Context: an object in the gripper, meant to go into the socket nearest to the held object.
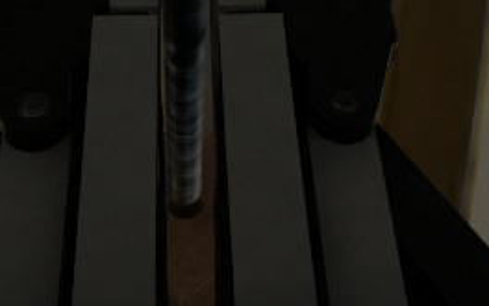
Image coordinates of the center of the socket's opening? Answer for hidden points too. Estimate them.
[185, 205]
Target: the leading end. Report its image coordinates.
[184, 190]
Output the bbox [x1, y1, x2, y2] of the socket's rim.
[167, 192, 203, 219]
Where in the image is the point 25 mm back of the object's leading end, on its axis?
[184, 146]
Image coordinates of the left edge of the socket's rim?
[167, 205]
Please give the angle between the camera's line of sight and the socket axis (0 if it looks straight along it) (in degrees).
42
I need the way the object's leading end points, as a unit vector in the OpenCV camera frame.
[-0.04, 0.60, 0.80]
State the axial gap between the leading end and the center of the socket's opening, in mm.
13.4
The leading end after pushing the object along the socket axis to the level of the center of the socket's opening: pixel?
[184, 230]
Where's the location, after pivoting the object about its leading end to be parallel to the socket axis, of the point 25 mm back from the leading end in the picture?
[184, 110]
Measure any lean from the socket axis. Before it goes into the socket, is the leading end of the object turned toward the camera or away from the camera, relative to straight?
away
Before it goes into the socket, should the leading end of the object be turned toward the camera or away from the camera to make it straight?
toward
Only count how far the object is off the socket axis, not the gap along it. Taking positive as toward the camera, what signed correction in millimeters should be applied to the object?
-7.6 mm
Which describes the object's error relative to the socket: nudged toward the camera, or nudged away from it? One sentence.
It's nudged toward the camera.
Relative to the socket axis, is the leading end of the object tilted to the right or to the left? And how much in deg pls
0 degrees
